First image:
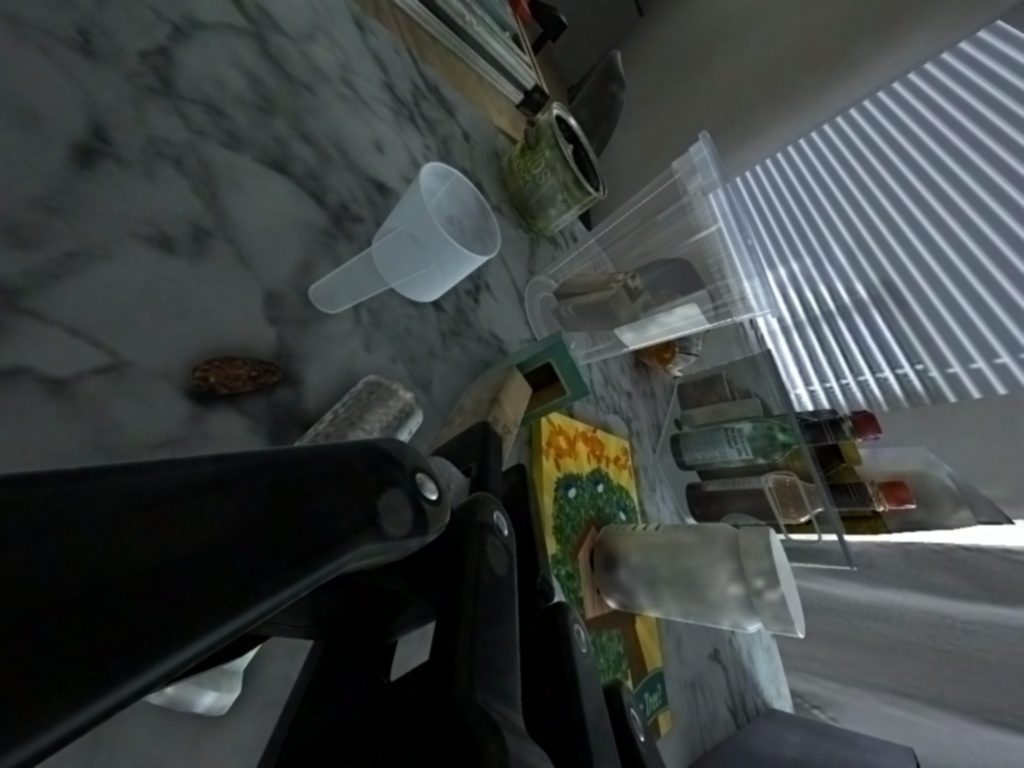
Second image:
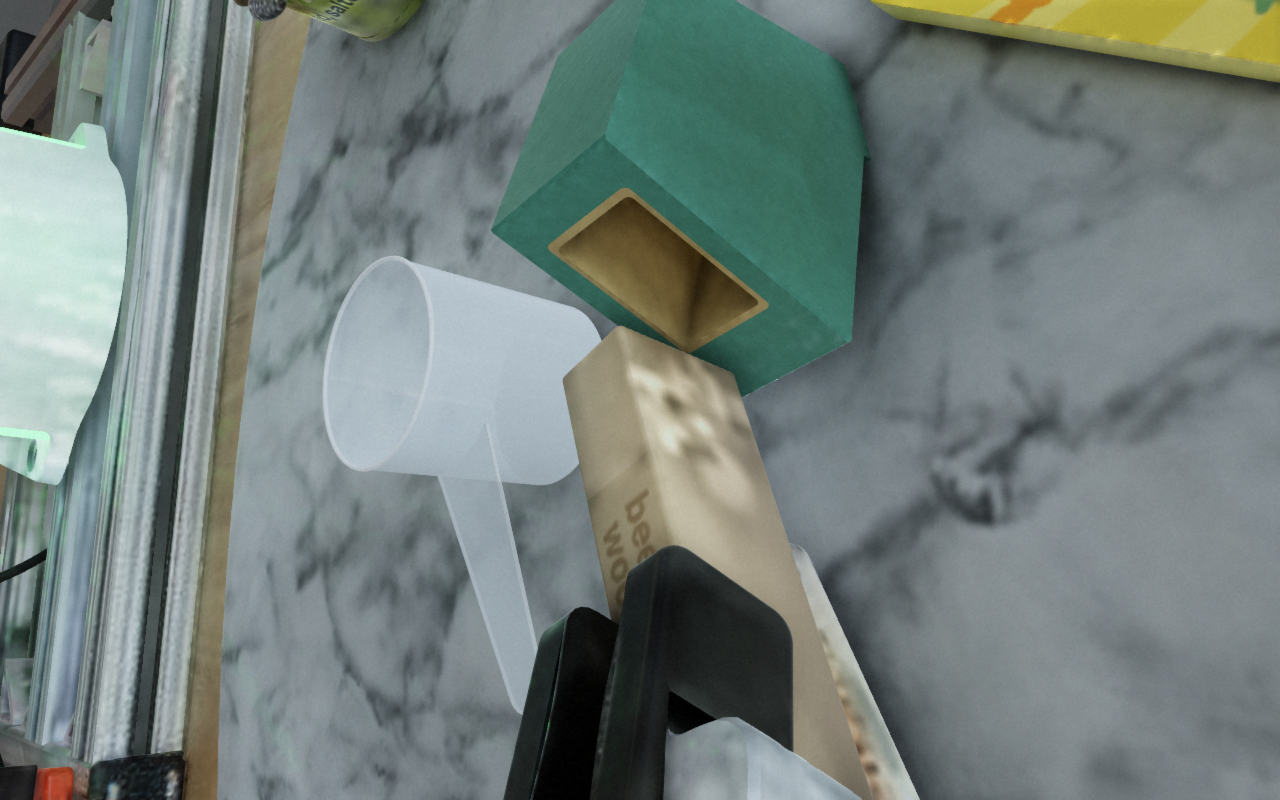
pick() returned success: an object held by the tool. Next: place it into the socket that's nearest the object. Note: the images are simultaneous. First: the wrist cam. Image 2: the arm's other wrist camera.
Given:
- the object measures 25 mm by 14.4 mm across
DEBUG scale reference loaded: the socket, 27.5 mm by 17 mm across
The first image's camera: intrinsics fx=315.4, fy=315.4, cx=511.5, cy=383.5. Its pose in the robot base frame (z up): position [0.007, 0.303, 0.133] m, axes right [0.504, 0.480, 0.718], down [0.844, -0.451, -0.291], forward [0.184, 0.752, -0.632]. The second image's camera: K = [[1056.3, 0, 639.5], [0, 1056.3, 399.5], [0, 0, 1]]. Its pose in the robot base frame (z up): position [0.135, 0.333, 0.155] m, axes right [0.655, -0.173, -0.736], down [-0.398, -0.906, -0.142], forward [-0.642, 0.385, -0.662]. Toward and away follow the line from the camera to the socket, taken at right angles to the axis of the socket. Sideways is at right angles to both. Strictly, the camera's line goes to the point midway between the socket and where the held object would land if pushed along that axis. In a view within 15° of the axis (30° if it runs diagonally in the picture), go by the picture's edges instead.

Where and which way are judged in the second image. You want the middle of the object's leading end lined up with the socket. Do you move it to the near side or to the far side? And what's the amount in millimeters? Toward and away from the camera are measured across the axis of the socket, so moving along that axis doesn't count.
13.0 mm to the near side

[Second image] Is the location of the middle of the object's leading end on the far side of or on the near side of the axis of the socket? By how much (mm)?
13.0 mm to the far side

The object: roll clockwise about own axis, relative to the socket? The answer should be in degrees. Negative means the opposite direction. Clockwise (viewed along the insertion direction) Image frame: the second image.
-1.1

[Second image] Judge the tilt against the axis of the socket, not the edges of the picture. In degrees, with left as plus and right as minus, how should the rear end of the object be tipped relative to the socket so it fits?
+21.5°

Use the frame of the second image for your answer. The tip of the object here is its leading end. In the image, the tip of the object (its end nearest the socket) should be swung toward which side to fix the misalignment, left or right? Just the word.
right
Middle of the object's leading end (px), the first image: [500, 386]
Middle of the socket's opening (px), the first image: [531, 391]
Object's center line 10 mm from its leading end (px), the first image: [492, 401]
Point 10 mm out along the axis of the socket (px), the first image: [529, 398]
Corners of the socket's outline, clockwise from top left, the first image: [495, 388], [549, 360], [567, 394], [514, 419]
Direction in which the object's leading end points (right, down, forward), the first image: [0.27, -0.57, 0.78]
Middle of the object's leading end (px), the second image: [649, 374]
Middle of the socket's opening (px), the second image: [658, 276]
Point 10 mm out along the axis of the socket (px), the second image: [647, 324]
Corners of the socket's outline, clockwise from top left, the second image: [556, 250], [628, 194], [760, 302], [684, 347]
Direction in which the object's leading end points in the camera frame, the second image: [-0.20, -0.78, 0.59]
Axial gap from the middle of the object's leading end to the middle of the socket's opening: 8.6 mm
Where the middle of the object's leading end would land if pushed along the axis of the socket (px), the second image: [657, 334]
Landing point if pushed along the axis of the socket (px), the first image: [503, 381]

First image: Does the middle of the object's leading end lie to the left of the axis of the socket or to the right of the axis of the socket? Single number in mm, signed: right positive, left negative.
-13.1
